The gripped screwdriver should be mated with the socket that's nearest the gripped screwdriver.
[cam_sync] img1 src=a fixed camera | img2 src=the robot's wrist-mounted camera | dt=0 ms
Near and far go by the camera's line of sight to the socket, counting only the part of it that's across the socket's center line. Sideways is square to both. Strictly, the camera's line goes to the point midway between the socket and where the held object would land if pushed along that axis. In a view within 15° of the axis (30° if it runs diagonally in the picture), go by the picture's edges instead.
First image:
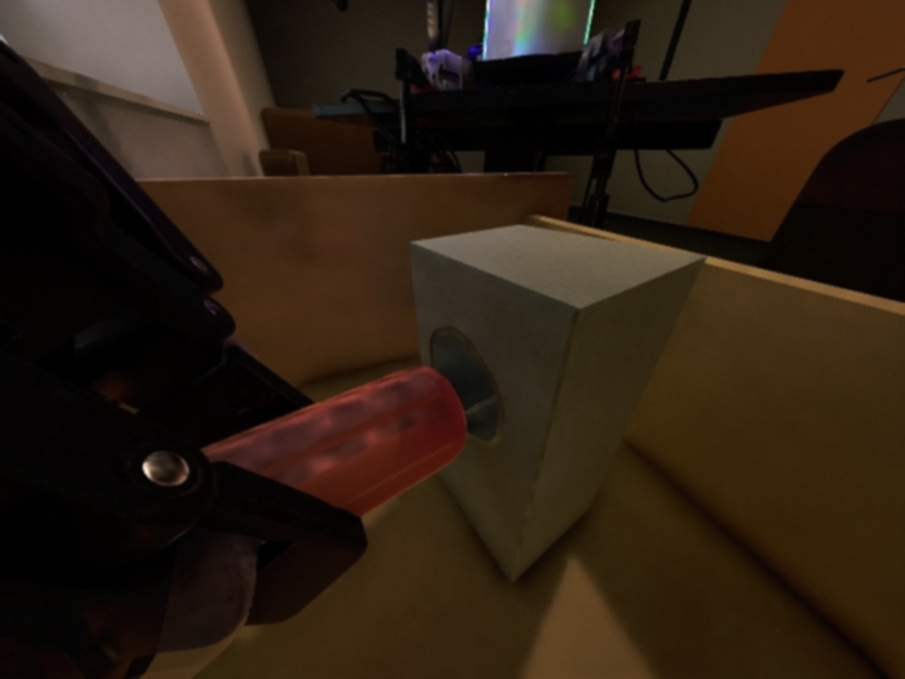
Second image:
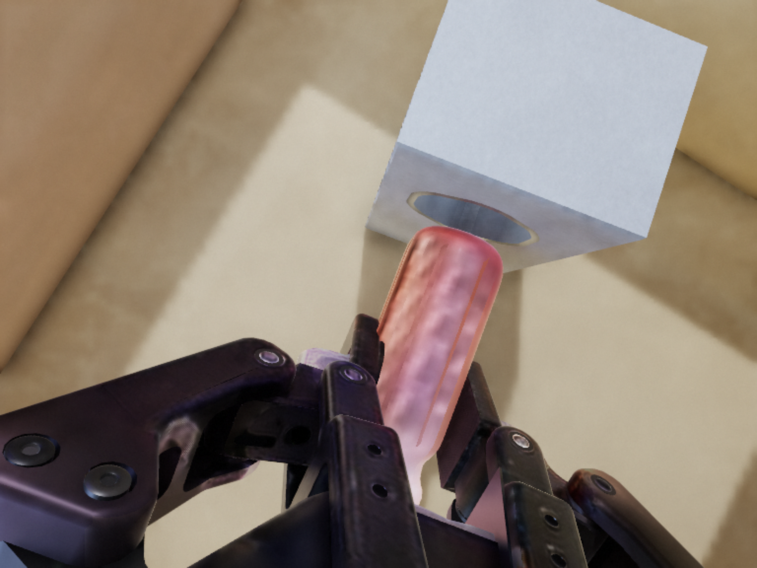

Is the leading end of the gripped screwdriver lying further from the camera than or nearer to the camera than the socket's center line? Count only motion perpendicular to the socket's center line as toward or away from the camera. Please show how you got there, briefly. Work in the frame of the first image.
The first image: leading end at (452, 401), socket at (460, 387)
The second image: leading end at (464, 234), socket at (470, 220)
Let g be the gap along the axis, d the offset away from the first image's camera, and s the offset downward in the first image
s ≈ 2.8 mm
In the first image it looks 4.3 mm out along the axis: 0.91 g + 0.42 d - 0.01 s = 4.3
In the second image it looks -0.5 mm across the axis (right is positive): -0.79 d + 0.61 s = -0.5
Solving: g = 3.5 mm, d = 2.8 mm
Answer: further
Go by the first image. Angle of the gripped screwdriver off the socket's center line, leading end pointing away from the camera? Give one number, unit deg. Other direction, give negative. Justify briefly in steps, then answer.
If it were straight, the gripped screwdriver would be seen about 68° from end-on
It's seen about 70° from end-on
Its rear end leans 70 - 68 = 2° further from the camera, so its leading end points nearer to the camera
Answer: -2
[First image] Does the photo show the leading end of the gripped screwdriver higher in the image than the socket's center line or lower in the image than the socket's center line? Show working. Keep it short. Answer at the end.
Leading end at (452, 401), socket at (460, 387)
Gap along the axis ≈ 3.4 mm
Pushed straight in, it lands at (461, 397)
Its miss has a component of 9.4 px toward the bottom of the picture
Scale that way ≈ 3.35 px/mm
Offset = 9.4 / 3.35 = 2.8 mm
Answer: lower
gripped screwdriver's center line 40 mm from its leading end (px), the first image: (309, 471)
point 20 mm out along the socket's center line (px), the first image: (399, 416)
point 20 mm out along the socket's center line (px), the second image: (447, 287)
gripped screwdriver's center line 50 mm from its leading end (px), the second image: (402, 399)
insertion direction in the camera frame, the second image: [0.34, -0.94, 0.08]
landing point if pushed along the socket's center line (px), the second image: (468, 223)
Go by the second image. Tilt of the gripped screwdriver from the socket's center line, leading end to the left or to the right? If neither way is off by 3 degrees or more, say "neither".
neither
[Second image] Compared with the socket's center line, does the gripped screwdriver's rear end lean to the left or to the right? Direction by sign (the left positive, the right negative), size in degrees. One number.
1
